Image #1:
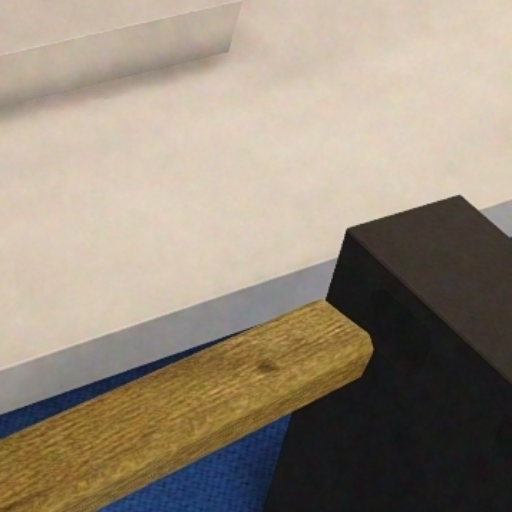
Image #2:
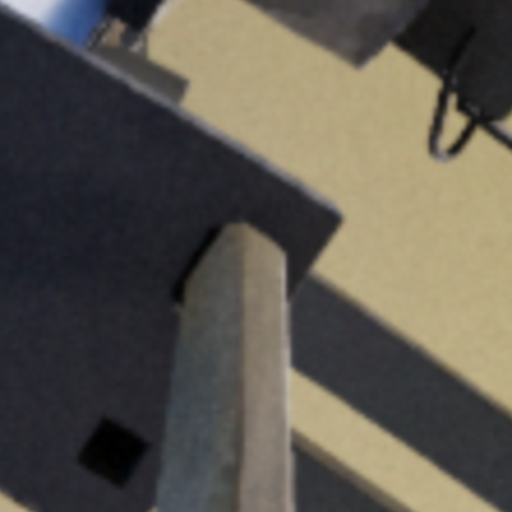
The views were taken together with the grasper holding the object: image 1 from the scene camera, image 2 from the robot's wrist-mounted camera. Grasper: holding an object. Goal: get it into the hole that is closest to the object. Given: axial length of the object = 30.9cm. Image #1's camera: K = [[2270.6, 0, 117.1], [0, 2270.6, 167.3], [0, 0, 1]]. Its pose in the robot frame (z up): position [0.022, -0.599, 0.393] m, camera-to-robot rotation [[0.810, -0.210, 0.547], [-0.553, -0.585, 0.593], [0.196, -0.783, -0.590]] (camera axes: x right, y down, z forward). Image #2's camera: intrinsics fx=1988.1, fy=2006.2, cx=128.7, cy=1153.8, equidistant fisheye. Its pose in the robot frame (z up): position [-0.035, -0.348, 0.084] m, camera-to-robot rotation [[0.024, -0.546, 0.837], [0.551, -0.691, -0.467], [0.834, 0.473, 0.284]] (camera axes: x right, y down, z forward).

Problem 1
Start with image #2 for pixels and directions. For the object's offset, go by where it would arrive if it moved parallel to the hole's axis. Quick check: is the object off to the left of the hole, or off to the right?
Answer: It's off to the right.
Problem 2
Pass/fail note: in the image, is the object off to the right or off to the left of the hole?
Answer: Off to the right
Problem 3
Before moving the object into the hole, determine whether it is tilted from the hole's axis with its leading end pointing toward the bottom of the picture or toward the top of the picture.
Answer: up
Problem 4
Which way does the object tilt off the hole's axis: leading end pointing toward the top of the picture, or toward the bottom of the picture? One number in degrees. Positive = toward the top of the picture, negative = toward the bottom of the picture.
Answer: 9
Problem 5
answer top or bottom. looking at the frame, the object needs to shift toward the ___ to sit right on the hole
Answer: bottom
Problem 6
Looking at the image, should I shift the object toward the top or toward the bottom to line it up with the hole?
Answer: Shift it toward the bottom of the image.
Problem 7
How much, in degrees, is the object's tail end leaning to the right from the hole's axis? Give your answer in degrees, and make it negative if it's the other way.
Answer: -3
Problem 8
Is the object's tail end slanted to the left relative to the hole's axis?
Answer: yes
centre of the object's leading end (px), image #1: [339, 337]
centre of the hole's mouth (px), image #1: [395, 333]
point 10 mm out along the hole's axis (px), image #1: [356, 346]
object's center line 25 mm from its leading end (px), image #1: [253, 379]
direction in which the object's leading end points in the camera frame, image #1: [0.70, -0.26, 0.66]
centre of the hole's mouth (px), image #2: [223, 282]
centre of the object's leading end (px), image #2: [235, 274]
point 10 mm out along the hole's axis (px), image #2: [224, 290]
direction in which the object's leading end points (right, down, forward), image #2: [0.07, -0.67, 0.74]
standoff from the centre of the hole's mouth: 11.7 mm
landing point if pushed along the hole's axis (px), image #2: [233, 264]
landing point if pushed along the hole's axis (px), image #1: [384, 322]
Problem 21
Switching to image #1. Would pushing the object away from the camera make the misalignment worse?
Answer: Yes
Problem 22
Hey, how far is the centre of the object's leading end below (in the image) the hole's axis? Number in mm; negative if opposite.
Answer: -2.6
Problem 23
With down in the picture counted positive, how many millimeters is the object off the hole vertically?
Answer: -2.6 mm
